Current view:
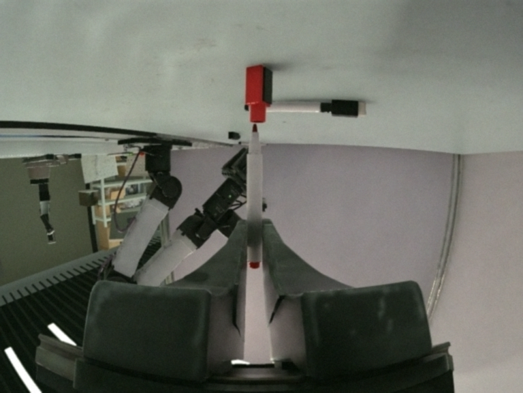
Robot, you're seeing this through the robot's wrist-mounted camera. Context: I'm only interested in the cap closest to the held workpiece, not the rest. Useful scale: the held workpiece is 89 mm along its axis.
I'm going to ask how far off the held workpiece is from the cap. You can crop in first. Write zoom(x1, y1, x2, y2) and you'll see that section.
zoom(200, 90, 300, 190)
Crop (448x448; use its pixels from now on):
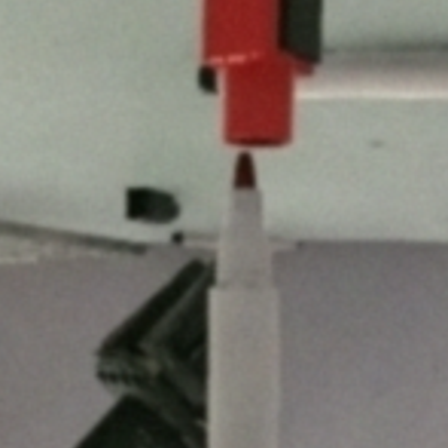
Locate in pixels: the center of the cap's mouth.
(257, 142)
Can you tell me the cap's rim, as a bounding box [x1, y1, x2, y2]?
[229, 137, 285, 147]
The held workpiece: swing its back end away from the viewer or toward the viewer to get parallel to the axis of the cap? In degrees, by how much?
0°
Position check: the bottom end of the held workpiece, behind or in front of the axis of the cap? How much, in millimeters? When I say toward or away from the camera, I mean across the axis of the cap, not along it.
Hard to tell from this view: probably between 0 mm and 10 mm behind. A closer look or another angle would help.
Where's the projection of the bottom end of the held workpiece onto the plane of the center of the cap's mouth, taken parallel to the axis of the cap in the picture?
(244, 145)
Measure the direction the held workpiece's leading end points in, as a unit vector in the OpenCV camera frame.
[0.00, -0.99, -0.13]
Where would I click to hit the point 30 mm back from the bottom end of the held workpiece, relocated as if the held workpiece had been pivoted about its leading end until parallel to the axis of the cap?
(240, 377)
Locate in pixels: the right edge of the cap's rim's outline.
(286, 143)
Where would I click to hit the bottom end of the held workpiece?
(244, 151)
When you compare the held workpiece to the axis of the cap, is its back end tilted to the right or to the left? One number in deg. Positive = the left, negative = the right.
-1
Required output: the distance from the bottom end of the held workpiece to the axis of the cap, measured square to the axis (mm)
3 mm
